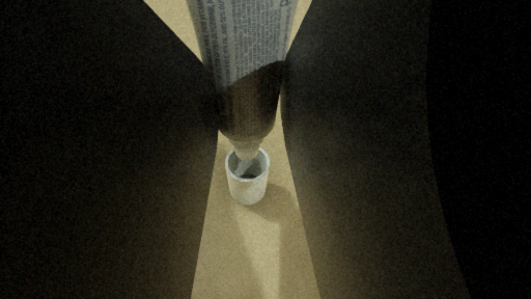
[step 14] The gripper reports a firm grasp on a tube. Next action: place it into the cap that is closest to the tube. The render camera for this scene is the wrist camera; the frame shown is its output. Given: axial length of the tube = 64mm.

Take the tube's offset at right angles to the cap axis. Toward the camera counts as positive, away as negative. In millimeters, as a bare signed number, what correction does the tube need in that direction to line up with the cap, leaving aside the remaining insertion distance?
-1.8
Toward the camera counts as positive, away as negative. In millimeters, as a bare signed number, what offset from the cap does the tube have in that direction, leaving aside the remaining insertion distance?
1.8
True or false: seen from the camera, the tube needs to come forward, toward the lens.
False
